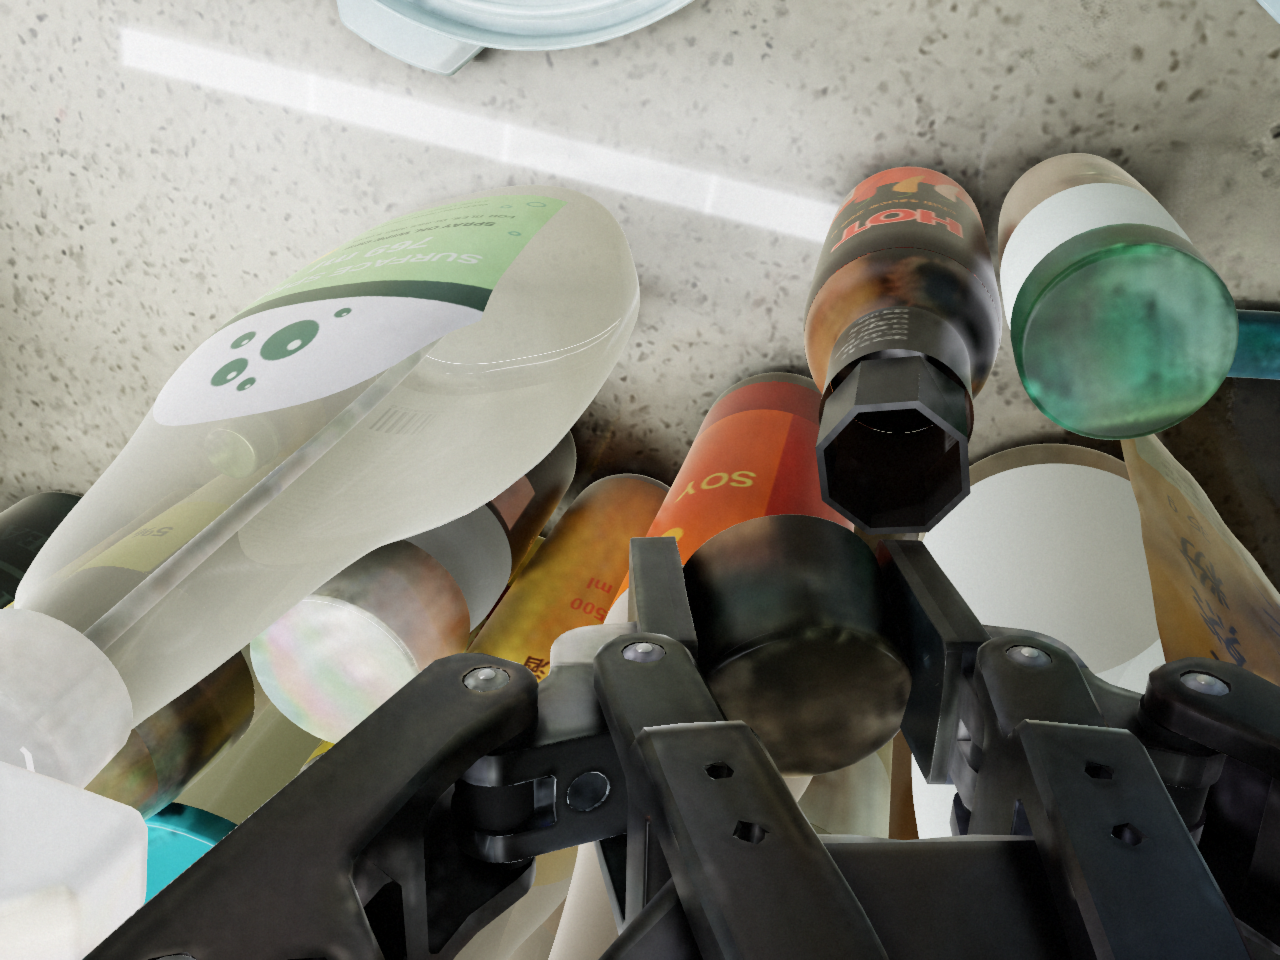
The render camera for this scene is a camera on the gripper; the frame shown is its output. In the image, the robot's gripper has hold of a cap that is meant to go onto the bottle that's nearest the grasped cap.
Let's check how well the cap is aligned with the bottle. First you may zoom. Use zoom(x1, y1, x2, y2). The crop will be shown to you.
zoom(550, 370, 1090, 910)
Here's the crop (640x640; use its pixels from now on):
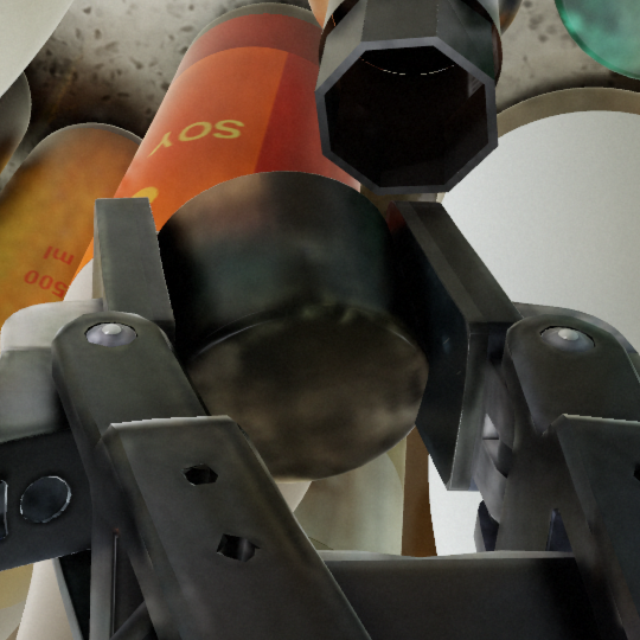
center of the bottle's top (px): (405, 117)
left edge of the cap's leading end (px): (146, 265)
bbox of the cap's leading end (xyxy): [147, 169, 392, 344]
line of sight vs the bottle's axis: 27°
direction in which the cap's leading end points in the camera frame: [-0.03, -0.62, 0.78]
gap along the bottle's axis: 30 mm
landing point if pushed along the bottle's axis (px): (292, 159)
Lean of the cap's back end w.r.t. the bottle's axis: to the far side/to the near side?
far side
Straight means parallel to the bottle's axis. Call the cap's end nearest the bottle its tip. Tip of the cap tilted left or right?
Left
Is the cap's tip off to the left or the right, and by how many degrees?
The left, 16°
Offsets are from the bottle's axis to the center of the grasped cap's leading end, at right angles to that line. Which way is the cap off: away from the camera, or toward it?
away
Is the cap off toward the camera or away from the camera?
away from the camera
